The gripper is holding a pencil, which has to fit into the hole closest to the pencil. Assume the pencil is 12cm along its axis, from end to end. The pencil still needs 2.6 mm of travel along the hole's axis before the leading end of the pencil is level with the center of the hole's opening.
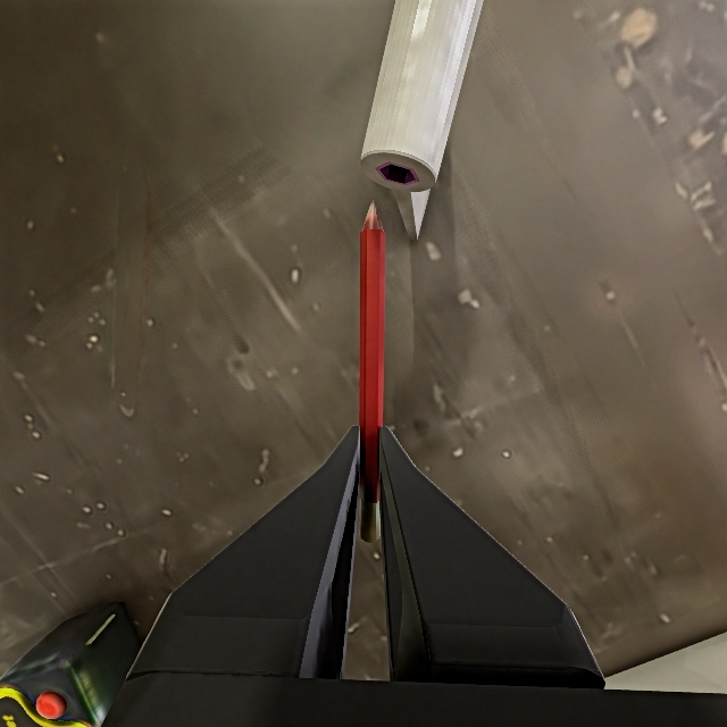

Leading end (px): (373, 200)
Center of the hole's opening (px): (397, 174)
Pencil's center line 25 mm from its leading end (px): (372, 279)
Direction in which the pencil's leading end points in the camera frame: [0.01, -0.99, -0.13]
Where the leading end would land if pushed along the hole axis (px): (375, 191)
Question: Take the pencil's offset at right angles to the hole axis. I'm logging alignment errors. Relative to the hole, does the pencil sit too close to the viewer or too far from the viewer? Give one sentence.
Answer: It sits too far from the viewer.
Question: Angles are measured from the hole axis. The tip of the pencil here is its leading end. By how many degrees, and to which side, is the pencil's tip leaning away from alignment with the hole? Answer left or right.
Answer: 13 degrees, left
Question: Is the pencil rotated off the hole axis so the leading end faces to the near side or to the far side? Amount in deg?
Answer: Far side, 2 degrees
